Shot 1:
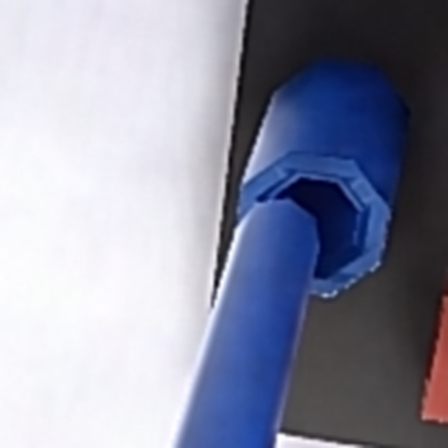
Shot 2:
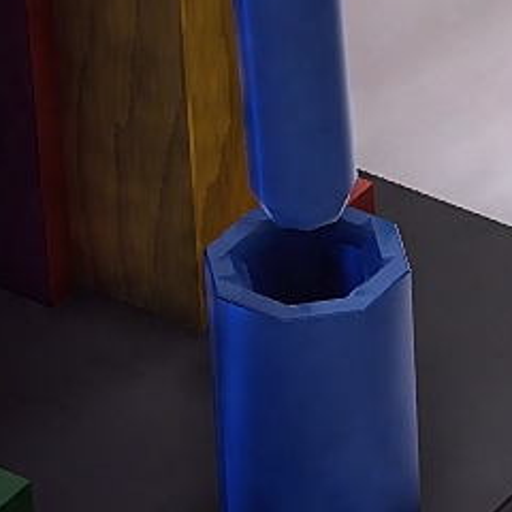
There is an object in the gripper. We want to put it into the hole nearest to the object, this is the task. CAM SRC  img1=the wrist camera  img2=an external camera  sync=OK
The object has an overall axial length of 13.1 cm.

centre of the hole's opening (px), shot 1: [311, 225]
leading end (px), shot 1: [281, 226]
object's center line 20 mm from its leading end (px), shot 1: [260, 303]
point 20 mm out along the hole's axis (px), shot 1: [289, 301]
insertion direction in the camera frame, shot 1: [0.23, -0.62, 0.75]
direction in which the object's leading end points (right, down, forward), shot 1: [0.21, -0.61, 0.77]
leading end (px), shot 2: [306, 209]
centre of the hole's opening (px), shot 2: [306, 258]
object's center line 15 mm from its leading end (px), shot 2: [294, 73]
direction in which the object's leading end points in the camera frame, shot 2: [0.03, 0.81, 0.59]
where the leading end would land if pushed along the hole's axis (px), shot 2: [310, 288]
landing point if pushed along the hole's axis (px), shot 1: [290, 194]
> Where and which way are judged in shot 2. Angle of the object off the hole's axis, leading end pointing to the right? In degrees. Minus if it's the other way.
2
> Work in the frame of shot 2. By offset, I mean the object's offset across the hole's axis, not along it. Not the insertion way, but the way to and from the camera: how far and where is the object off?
5 mm too close to the camera
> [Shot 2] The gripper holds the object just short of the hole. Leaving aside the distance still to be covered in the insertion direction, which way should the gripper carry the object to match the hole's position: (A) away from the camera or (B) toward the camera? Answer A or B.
A
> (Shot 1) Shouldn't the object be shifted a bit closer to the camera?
No
